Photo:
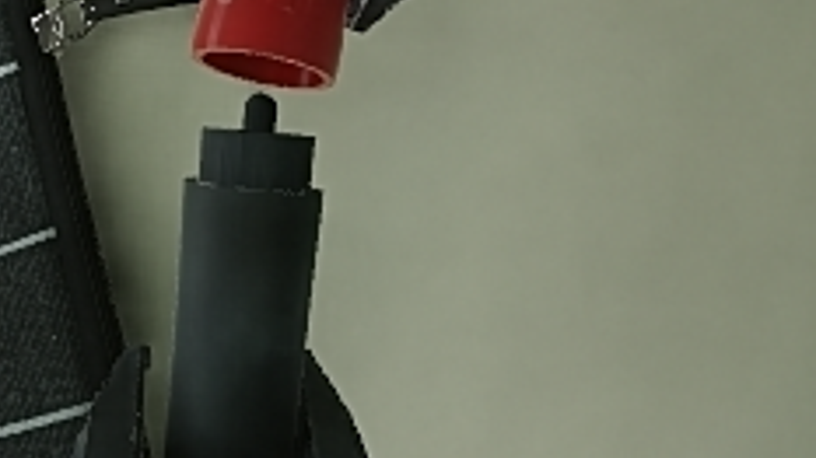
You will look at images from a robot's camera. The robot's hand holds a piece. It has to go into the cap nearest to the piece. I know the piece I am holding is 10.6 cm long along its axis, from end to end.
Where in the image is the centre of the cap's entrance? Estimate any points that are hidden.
x=262, y=70
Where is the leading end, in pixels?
x=262, y=92
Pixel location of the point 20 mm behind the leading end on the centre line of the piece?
x=248, y=241
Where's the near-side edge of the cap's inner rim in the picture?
x=265, y=55
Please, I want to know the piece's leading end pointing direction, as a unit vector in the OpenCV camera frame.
[0.09, -0.98, -0.19]
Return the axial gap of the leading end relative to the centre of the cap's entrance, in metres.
0.003
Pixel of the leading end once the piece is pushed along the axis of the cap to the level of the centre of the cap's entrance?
x=266, y=71
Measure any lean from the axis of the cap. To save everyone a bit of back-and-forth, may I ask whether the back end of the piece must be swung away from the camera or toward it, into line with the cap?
Toward
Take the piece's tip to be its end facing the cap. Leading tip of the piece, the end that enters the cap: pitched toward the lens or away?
Toward the lens
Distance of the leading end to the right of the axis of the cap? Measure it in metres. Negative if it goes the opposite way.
0.001
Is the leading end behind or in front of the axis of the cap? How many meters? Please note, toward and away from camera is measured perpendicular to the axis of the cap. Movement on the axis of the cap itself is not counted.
0.000 m
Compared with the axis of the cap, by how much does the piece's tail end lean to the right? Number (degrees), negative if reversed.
6
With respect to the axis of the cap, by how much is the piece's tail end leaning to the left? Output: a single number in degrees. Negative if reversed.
-6
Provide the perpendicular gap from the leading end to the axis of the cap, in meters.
0.001
